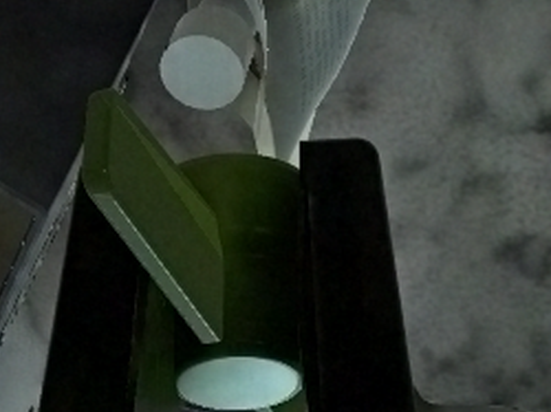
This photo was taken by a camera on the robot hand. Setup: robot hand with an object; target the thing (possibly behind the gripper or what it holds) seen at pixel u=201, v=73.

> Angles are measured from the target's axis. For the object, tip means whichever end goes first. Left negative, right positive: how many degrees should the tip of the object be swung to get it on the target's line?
16.2°
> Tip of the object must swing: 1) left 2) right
2
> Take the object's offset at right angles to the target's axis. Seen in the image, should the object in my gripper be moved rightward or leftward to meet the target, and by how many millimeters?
Leftward, 7.4 mm
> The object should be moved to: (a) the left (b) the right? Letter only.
a
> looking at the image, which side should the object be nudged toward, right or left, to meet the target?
left
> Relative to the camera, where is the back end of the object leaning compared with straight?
Away from the camera
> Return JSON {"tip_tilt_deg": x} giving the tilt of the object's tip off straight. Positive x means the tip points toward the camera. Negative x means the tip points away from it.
{"tip_tilt_deg": 16.9}
